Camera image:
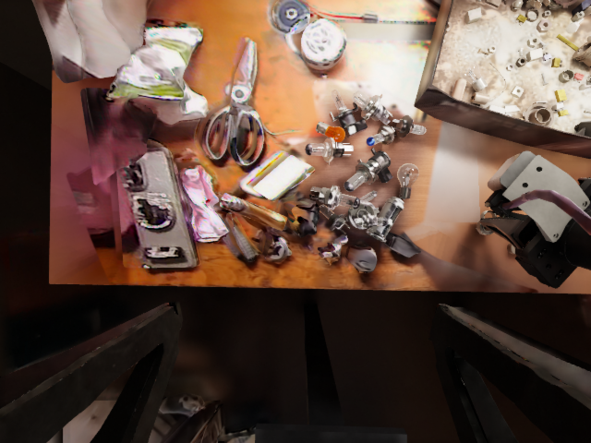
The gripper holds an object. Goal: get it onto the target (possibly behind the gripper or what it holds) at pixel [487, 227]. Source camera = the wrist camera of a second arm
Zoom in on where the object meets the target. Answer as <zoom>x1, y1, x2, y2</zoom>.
<zoom>430, 160, 530, 260</zoom>
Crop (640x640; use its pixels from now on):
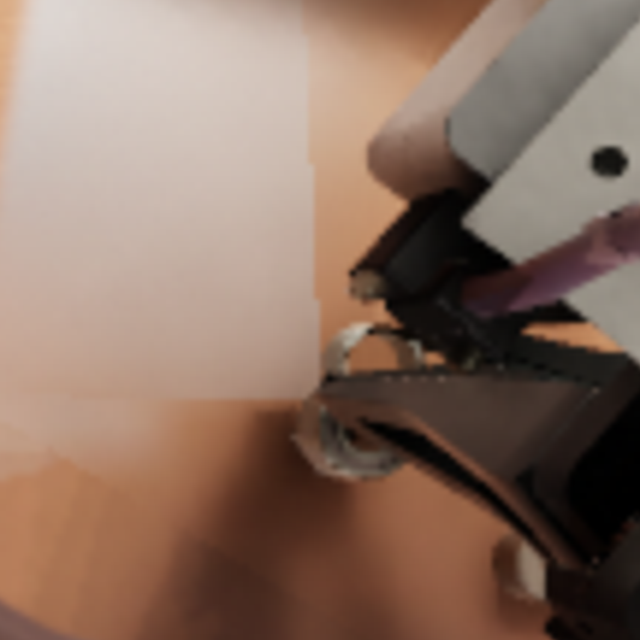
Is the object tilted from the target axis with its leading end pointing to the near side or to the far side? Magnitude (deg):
far side, 4°
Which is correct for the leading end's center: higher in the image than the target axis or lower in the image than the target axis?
higher
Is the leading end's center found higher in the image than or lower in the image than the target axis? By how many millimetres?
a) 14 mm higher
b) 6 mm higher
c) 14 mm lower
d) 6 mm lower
a
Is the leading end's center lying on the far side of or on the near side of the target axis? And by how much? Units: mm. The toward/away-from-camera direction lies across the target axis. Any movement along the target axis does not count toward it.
near side, 2 mm
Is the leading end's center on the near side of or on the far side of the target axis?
near side
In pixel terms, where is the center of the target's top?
x=369, y=430
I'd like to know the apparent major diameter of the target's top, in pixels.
101 px
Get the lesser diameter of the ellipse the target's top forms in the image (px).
96 px
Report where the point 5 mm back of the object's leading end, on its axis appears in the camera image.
x=376, y=365
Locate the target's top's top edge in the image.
x=364, y=381
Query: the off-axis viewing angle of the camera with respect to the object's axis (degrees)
31°
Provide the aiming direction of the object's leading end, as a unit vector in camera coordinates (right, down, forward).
[0.08, 0.00, 1.00]
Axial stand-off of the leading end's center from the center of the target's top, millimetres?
3 mm
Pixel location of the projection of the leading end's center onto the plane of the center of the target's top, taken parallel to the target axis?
x=352, y=366
